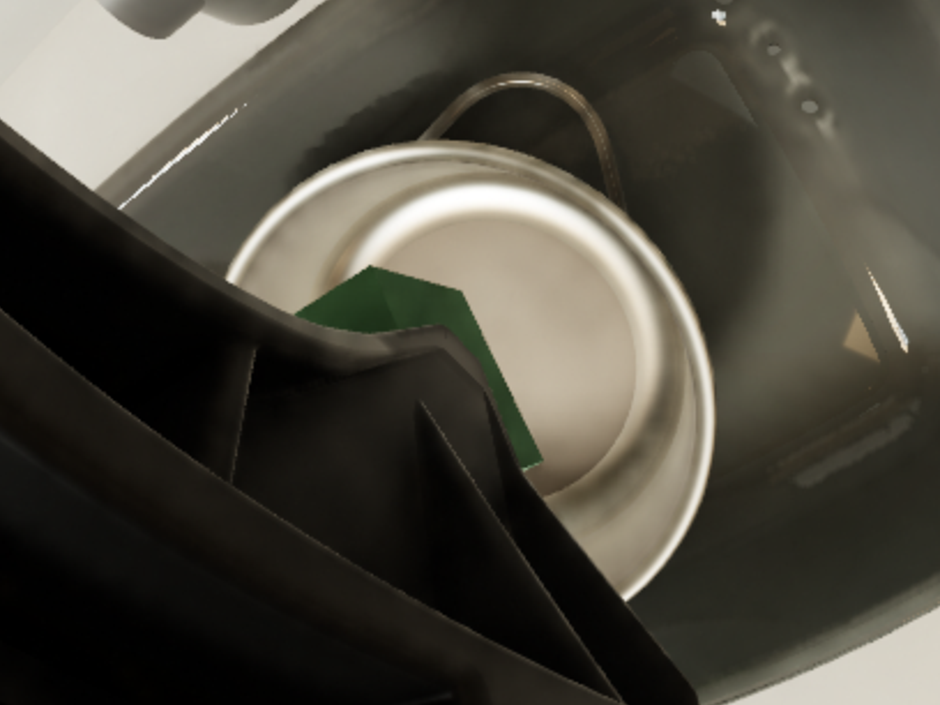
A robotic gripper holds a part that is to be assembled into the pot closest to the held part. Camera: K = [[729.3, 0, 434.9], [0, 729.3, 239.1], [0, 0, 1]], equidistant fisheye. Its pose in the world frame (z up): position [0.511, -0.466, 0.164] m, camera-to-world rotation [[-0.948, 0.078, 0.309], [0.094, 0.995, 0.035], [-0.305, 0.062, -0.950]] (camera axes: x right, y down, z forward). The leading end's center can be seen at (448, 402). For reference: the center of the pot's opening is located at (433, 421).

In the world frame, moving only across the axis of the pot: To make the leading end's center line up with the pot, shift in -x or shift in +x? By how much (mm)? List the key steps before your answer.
Move right ≈ -6.1 mm, along [-1.00, 0.10, 0.00]
Move down in the image ≈ 7.5 mm, along [0.10, 1.00, 0.00]
x: -6.1 × -1.0 + 7.5 × 0.1 = 6.8 mm
Answer: 6.8 mm +x
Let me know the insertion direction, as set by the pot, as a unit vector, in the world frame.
[0.00, 0.00, -1.00]
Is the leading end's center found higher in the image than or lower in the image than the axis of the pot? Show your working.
Leading end at (448, 402), pot at (433, 421)
Gap along the axis ≈ 9.0 mm
Pushed straight in, it lands at (460, 391)
Its miss has a component of 32.6 px up in the image
Scale that way ≈ 4.38 px/mm
Offset = 32.6 / 4.38 = 7.4 mm
Answer: Higher
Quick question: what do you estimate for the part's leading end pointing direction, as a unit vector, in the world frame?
[-0.12, 0.24, -0.96]
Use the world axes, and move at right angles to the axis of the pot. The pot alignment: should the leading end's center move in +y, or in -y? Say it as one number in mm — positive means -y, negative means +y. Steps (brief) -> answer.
Move right ≈ -6.1 mm, along [-1.00, 0.10, 0.00]
Move down in the image ≈ 7.5 mm, along [0.10, 1.00, 0.00]
y: -6.1 × 0.1 + 7.5 × 1.0 = 6.9 mm
Answer: -6.9
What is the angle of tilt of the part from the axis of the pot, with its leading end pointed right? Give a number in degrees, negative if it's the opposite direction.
+8
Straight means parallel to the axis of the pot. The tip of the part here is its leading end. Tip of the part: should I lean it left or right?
Left.
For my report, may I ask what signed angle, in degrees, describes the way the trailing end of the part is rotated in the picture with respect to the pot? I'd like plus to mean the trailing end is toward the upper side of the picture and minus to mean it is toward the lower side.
+13°
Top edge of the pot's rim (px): (433, 153)
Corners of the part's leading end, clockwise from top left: (362, 349), (461, 290), (544, 460), (434, 512)
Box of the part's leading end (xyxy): [362, 290, 544, 512]
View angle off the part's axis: 24°
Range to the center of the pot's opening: 16.1 cm
